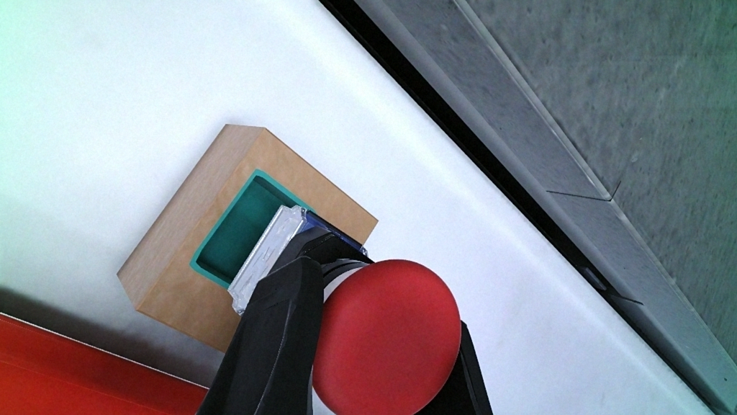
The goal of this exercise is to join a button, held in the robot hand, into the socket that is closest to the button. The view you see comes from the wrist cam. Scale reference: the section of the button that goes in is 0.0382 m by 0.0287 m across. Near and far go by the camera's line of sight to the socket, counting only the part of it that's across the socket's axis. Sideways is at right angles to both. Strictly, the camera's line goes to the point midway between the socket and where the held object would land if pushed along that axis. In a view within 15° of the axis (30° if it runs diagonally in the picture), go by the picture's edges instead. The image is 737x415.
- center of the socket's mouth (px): (257, 238)
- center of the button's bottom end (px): (288, 266)
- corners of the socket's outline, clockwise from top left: (256, 172), (314, 216), (258, 300), (192, 263)
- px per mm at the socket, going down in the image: 2.5
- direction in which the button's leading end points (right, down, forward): [-0.46, -0.15, 0.88]
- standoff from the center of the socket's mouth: 33.7 mm
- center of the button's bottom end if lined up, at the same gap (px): (293, 258)
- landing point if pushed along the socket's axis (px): (252, 244)

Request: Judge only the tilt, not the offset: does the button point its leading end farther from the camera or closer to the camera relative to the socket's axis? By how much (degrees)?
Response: farther, 6°

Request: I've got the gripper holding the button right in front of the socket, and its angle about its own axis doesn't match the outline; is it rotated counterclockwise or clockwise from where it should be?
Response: It's rotated 3° counterclockwise from where it should be.

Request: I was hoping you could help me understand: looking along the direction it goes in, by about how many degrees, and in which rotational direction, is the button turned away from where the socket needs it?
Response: 3° counterclockwise

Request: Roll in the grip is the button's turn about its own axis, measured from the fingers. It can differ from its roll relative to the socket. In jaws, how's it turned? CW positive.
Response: +6°

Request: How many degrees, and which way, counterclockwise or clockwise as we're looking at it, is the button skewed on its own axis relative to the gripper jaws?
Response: 6 degrees clockwise

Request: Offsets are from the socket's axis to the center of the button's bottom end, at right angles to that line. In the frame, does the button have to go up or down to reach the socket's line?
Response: It has to go up in the frame.

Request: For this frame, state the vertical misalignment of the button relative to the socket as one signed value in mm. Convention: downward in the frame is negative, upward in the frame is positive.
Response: -3.0 mm

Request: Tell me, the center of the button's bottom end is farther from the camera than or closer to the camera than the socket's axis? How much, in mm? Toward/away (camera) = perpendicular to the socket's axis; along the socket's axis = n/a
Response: closer, 0.3 mm
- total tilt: 6°
